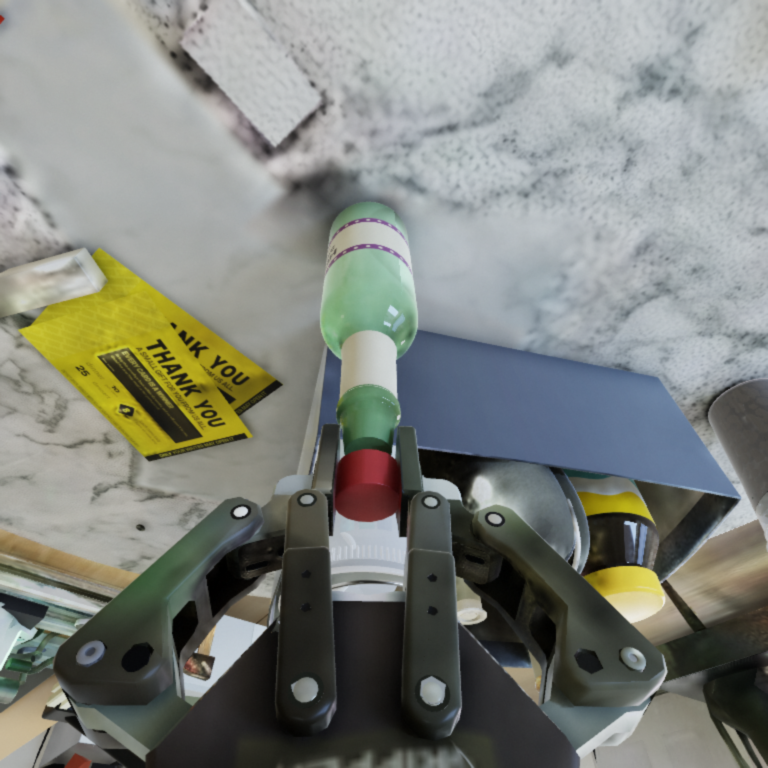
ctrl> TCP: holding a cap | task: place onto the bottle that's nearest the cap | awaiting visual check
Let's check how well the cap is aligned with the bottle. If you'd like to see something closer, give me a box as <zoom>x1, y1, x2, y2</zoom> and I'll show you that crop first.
<zoom>310, 410, 410, 510</zoom>
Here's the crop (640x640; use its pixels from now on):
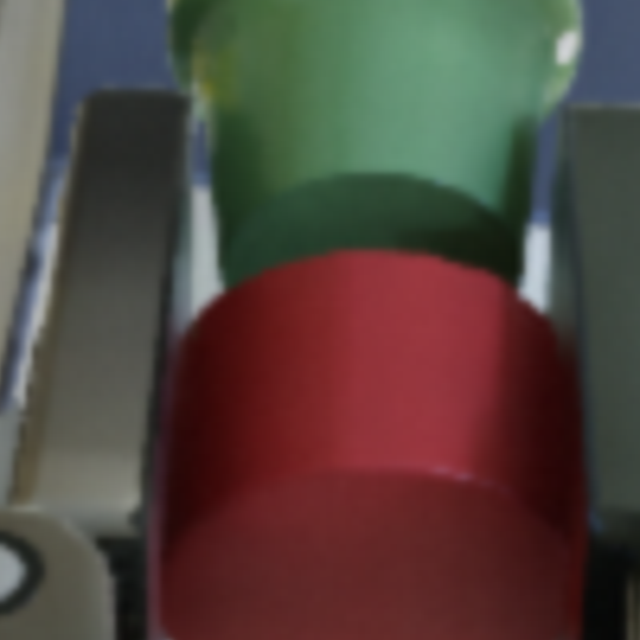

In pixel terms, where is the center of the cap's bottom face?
(368, 381)

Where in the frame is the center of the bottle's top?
(371, 273)

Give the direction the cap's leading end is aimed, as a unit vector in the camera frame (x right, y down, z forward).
[-0.02, -0.68, 0.74]

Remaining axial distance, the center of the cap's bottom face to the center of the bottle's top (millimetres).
6 mm

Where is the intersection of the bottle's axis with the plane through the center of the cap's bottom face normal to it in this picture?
(371, 359)

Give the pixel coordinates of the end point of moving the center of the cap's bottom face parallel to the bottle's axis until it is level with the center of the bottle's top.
(368, 296)

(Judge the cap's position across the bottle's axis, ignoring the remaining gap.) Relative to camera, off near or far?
Far

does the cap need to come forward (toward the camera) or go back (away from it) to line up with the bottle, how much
forward, 2 mm
